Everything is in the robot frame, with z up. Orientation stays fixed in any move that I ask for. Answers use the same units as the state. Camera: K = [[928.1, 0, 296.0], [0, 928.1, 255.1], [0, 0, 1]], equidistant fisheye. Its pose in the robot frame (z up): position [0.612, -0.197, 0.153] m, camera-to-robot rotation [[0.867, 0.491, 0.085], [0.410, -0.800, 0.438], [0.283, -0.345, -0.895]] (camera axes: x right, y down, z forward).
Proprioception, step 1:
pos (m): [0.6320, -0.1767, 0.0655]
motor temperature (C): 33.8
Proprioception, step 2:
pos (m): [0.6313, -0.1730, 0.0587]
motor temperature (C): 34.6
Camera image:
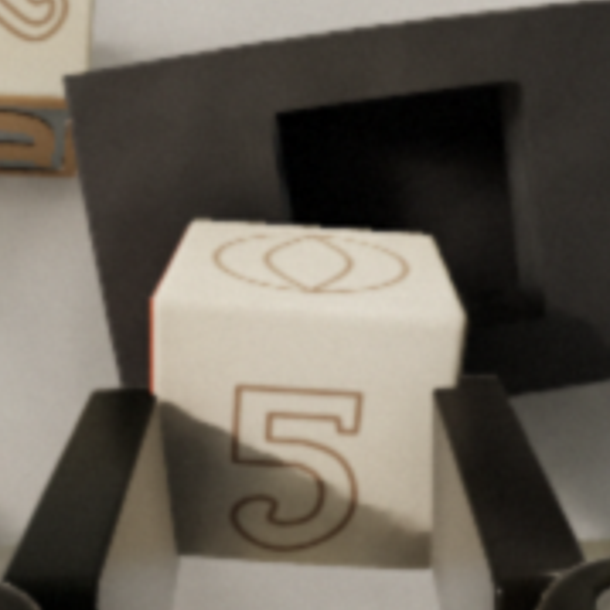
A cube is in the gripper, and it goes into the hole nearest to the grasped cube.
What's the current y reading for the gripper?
-0.1730
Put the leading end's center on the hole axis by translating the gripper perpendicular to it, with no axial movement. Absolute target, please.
[0.6358, -0.1571, 0.0708]
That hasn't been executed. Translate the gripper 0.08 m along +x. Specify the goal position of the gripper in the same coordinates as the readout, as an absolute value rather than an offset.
[0.7113, -0.1730, 0.0587]
